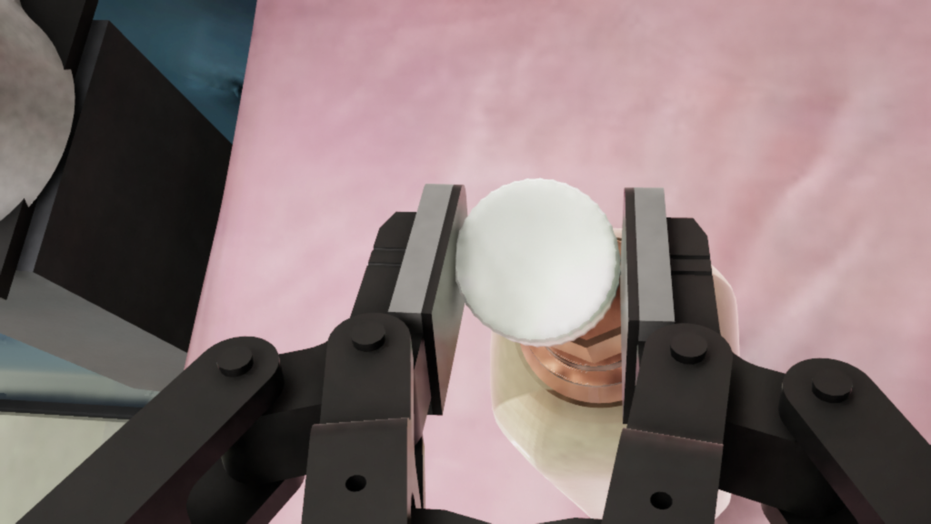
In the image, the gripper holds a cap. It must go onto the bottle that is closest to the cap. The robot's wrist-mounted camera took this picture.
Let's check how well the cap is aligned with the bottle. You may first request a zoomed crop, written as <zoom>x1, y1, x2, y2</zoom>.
<zoom>410, 120, 740, 450</zoom>
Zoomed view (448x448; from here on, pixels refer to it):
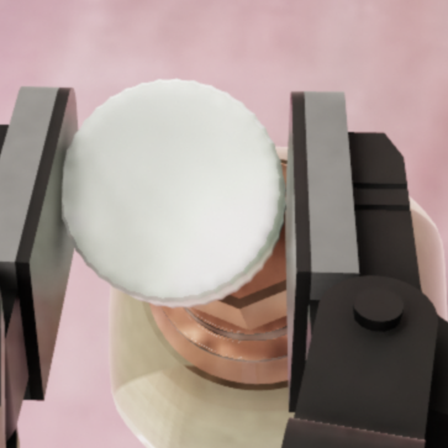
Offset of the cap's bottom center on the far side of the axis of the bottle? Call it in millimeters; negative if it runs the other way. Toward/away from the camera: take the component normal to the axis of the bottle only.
3
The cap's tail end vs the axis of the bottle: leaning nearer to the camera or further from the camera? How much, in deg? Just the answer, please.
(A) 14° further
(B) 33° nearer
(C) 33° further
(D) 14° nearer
D
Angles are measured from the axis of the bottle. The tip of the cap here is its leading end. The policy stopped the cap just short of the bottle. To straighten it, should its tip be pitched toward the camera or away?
Its tip should be pitched toward the camera.
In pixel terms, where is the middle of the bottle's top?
[240, 227]
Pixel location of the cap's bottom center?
[179, 201]
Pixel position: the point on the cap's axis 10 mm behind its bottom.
[173, 193]
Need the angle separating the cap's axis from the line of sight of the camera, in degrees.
7
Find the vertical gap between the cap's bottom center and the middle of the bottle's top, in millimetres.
11
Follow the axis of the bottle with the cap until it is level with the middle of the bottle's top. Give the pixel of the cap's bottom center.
[191, 226]
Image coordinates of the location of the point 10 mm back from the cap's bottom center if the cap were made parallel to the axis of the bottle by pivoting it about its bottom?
[166, 176]
